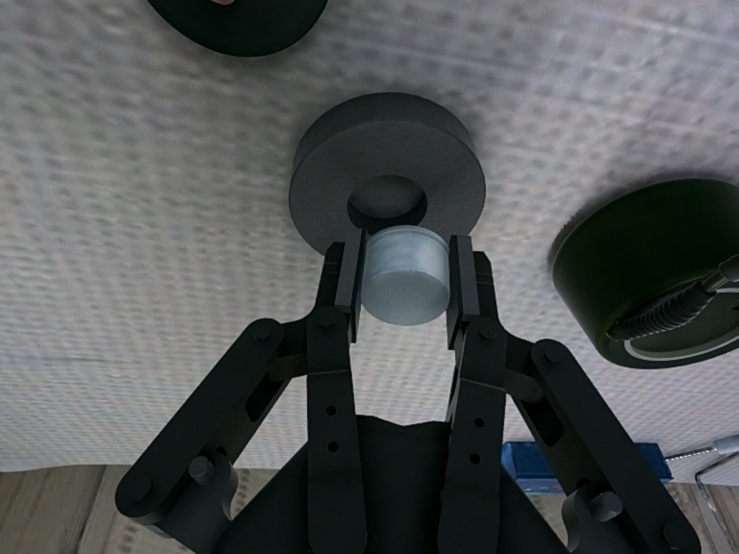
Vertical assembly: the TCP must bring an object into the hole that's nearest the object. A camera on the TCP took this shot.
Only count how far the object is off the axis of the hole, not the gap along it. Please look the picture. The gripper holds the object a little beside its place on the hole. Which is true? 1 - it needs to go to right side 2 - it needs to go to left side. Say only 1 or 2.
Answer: 2
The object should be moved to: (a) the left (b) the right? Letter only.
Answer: a
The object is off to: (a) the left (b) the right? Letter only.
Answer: b
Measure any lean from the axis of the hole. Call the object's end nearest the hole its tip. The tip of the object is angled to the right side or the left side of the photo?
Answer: It is angled to the right side.
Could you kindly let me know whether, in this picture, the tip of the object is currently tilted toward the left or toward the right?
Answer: The tip is tilted toward the right.
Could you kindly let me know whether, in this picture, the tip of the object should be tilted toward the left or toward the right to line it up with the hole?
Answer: The tip should be tilted toward the left.
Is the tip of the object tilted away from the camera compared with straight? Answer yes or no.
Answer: yes
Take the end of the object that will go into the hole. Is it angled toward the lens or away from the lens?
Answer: Away from the lens
